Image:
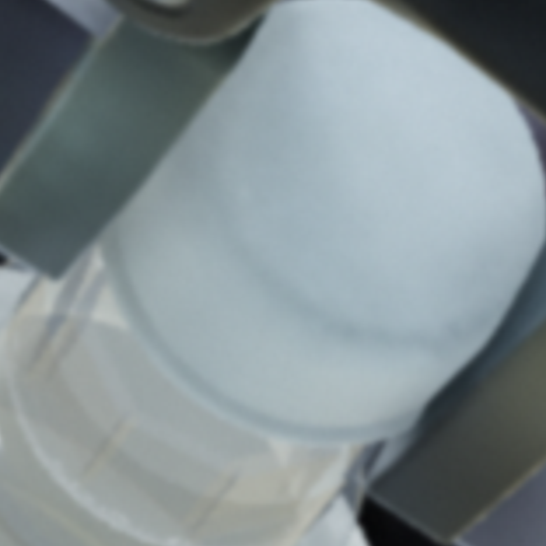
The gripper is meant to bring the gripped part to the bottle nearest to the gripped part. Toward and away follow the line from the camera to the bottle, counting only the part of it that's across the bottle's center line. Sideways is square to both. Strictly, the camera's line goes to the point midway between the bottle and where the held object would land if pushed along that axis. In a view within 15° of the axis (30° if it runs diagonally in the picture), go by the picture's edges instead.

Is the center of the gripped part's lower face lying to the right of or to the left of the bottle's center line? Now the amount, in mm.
Right, 0.4 mm

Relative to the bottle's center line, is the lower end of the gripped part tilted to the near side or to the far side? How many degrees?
Far side, 11°

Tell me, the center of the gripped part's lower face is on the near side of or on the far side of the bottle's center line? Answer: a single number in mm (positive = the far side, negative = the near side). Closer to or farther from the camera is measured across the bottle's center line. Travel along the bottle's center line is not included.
7.1

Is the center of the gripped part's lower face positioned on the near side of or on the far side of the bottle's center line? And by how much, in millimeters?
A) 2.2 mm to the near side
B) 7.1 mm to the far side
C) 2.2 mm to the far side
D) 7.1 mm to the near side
B
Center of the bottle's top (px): [223, 337]
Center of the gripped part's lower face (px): [300, 245]
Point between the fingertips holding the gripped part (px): [271, 274]
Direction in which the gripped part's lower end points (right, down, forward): [-0.37, 0.31, 0.88]
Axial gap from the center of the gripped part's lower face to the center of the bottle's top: 4.0 mm
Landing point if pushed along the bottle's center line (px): [276, 276]
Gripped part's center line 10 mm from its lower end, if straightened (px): [361, 164]
